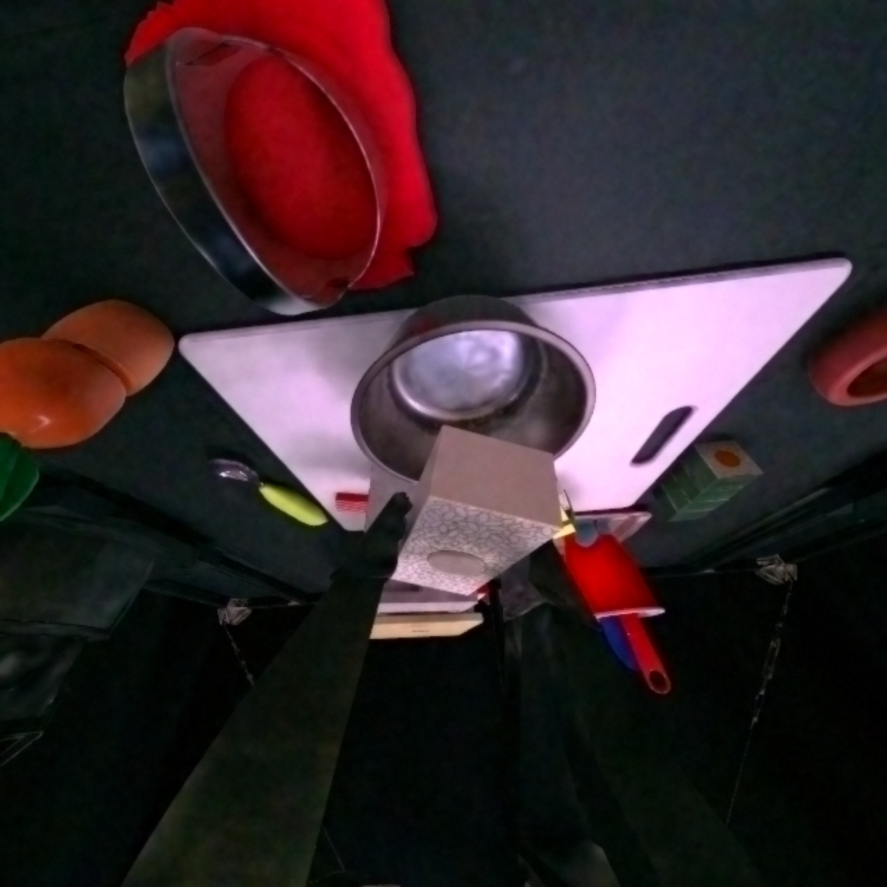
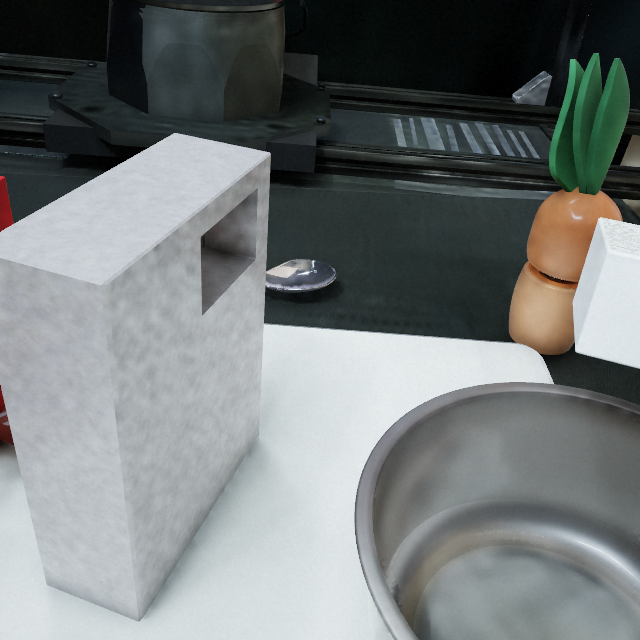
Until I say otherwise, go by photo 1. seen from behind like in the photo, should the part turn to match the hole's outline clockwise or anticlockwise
anticlockwise
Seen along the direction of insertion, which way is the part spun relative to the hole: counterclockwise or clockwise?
It's spun clockwise.
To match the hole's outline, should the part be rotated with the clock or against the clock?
against
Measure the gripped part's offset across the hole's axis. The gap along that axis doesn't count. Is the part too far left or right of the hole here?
right
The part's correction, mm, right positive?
-6.4 mm
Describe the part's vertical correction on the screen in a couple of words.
Move it up
